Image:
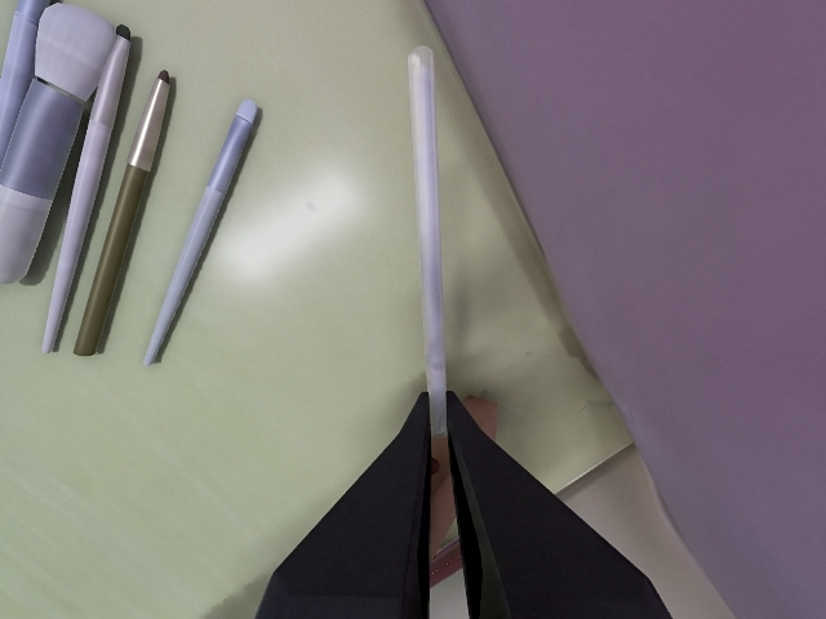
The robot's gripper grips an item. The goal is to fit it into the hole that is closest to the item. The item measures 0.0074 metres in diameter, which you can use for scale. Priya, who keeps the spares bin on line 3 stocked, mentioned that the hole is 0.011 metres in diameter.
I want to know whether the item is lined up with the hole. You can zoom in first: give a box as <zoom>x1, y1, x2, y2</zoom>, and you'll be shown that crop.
<zoom>370, 360, 510, 500</zoom>
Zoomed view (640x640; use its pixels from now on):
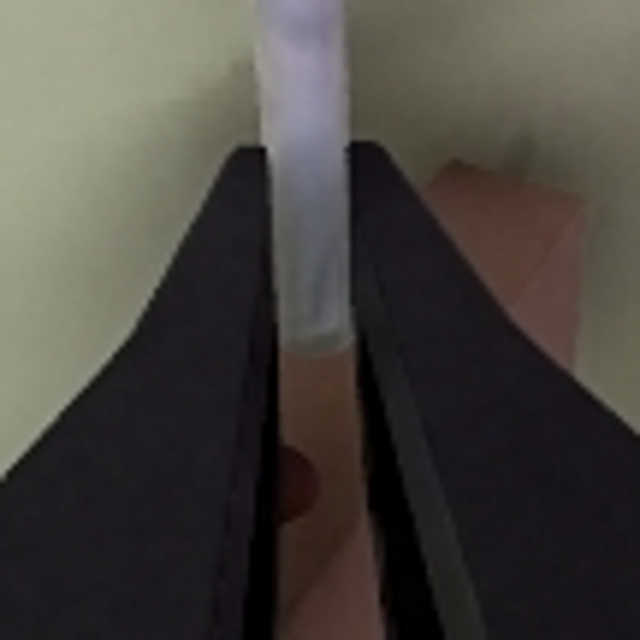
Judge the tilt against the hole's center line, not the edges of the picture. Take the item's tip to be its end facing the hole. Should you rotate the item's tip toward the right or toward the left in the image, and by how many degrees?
Toward the left, 3°
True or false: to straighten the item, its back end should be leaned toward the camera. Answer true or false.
false
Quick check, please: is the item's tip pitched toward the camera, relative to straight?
No
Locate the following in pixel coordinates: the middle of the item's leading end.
(314, 337)
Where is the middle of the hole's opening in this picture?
(261, 480)
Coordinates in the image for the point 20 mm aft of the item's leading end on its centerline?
(305, 149)
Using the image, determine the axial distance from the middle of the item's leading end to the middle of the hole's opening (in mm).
15.4
